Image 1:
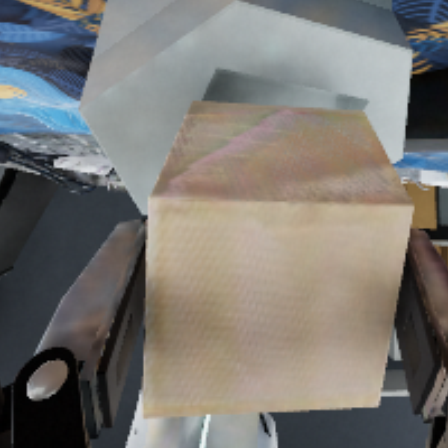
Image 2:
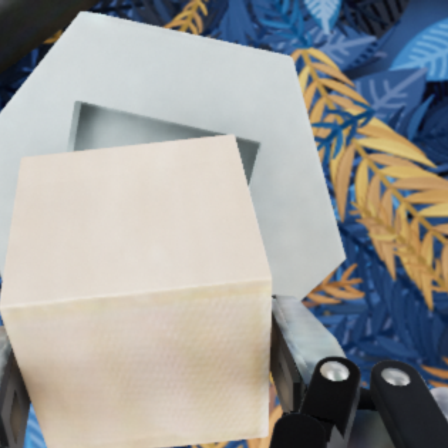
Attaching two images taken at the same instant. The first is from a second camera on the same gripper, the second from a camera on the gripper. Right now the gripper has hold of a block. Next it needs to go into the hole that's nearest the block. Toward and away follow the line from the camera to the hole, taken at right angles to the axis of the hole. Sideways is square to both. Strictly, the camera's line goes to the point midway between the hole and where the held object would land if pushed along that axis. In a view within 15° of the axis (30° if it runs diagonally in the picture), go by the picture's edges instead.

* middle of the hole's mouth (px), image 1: (267, 139)
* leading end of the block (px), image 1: (273, 183)
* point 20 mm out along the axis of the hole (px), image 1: (273, 183)
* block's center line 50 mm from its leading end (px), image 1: (275, 288)
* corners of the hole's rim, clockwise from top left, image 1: (216, 67), (370, 100), (303, 191), (166, 178)
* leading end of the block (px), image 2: (139, 228)
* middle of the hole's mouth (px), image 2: (148, 212)
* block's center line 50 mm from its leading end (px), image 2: (147, 354)
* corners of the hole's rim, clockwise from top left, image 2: (75, 100), (261, 142), (216, 317), (45, 276)
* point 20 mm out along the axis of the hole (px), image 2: (139, 228)
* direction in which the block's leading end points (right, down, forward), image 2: [-0.06, -0.66, 0.74]
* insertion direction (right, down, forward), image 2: [0.12, -0.30, 0.95]
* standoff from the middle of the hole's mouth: 20 mm
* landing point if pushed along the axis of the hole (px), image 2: (148, 212)
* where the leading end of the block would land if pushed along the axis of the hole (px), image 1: (267, 139)

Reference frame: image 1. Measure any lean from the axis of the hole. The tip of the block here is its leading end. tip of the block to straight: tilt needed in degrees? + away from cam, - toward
-26°

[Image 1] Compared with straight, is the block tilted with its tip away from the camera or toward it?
It's tilted with its tip away from the camera.

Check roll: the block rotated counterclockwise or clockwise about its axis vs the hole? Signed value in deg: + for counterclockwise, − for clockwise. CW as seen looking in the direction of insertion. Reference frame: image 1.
+16

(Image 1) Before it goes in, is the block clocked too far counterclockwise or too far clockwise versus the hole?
counterclockwise

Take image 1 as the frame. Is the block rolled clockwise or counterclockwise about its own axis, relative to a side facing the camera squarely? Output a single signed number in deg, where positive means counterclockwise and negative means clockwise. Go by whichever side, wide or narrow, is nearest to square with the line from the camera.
-6

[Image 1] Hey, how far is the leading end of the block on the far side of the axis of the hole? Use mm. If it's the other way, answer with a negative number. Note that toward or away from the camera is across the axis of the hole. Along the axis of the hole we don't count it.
0

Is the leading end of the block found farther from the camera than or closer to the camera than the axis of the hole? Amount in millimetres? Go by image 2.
0 mm

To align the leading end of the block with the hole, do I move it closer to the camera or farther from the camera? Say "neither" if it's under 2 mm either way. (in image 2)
neither

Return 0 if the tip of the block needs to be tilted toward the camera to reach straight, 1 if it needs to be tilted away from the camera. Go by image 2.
1

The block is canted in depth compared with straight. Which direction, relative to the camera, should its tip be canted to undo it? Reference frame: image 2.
Away from the camera
